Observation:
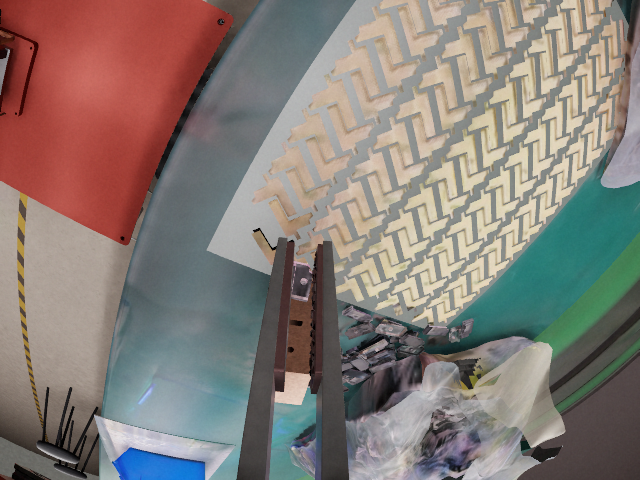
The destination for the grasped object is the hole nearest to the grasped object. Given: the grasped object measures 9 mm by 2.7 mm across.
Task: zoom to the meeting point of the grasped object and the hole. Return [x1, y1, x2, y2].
[250, 230, 370, 350]
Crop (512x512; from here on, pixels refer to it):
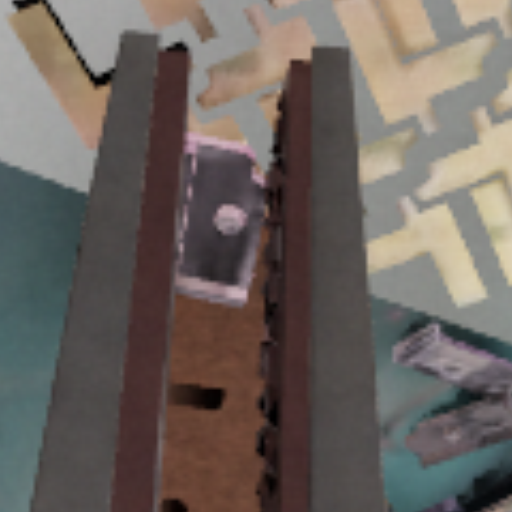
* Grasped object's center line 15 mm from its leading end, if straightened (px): (227, 187)
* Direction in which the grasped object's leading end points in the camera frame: [-0.16, 0.76, 0.63]
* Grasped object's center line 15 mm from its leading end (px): (222, 194)
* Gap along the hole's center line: 15 mm
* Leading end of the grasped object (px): (205, 290)
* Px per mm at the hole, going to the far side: 6.7
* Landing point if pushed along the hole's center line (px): (186, 381)
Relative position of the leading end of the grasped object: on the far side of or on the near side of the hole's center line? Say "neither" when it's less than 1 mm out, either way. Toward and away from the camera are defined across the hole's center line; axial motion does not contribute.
Far side
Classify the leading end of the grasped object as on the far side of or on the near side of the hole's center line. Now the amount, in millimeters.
2 mm to the far side
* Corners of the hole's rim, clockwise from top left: (140, 377), (224, 389), (223, 411), (138, 399)
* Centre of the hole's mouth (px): (181, 394)
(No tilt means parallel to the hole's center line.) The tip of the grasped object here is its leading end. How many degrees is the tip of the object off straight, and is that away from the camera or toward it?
4.1°, away from the camera
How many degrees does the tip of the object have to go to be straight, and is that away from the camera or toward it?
4.1°, toward the camera
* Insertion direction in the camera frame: [-0.19, 0.80, 0.57]
